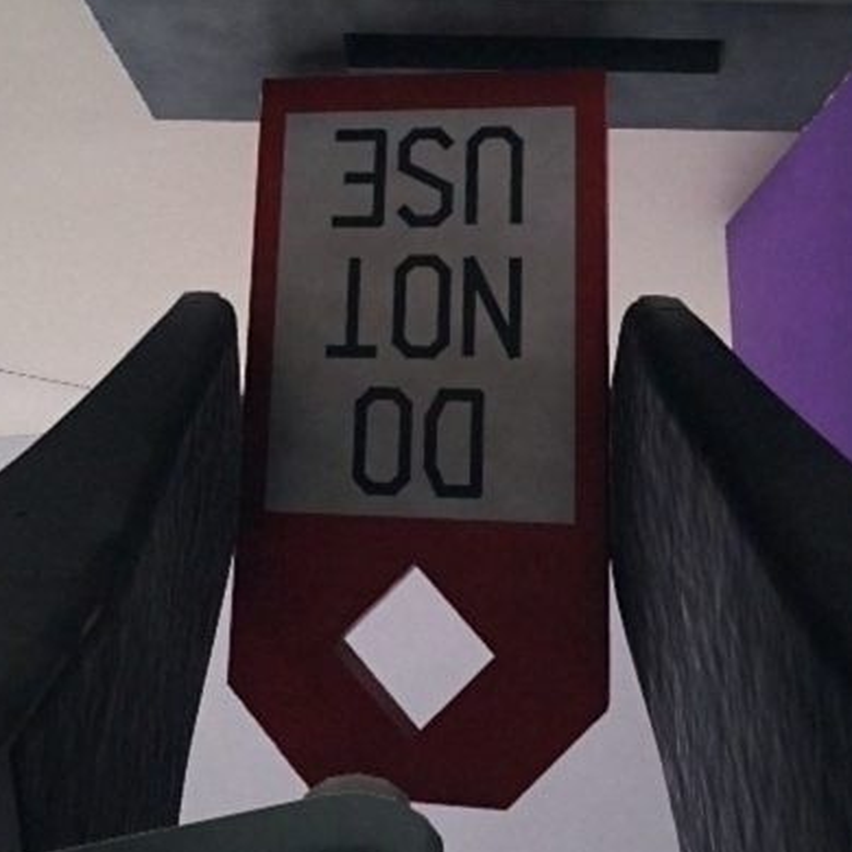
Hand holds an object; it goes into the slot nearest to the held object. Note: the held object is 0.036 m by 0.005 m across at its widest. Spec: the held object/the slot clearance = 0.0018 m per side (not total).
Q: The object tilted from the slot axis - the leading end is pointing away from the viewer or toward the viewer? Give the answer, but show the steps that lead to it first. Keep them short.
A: If it were straight, the object would be seen about 67° from end-on
It's seen about 73° from end-on
Its back end leans 73 - 67 = 6° away from the viewer, so its leading end points toward the viewer
So: toward
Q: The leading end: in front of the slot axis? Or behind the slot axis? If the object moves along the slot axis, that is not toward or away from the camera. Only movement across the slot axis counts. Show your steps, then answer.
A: Leading end at [433, 79], slot at [536, 54]
Gap along the axis ≈ 2.3 mm
Pushed straight in, it lands at [433, 59]
Its miss has a component of 5.9 px away from the viewer
Scale that way ≈ 3.97 px/mm
Offset = 5.9 / 3.97 = 1.5 mm
So: behind
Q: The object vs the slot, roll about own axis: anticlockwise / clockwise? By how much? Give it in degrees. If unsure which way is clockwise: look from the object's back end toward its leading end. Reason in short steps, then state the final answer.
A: Across its leading end, its midline runs from [268, 84] to [607, 74]
Matched to the slot, that would run from [261, 75] to [605, 83]
So it's rolled about 11° anticlockwise
So: anticlockwise, 11 degrees
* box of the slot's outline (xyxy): [342, 32, 737, 74]
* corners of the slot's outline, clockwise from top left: [342, 32], [737, 39], [719, 74], [348, 67]
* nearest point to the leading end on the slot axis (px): [536, 74]
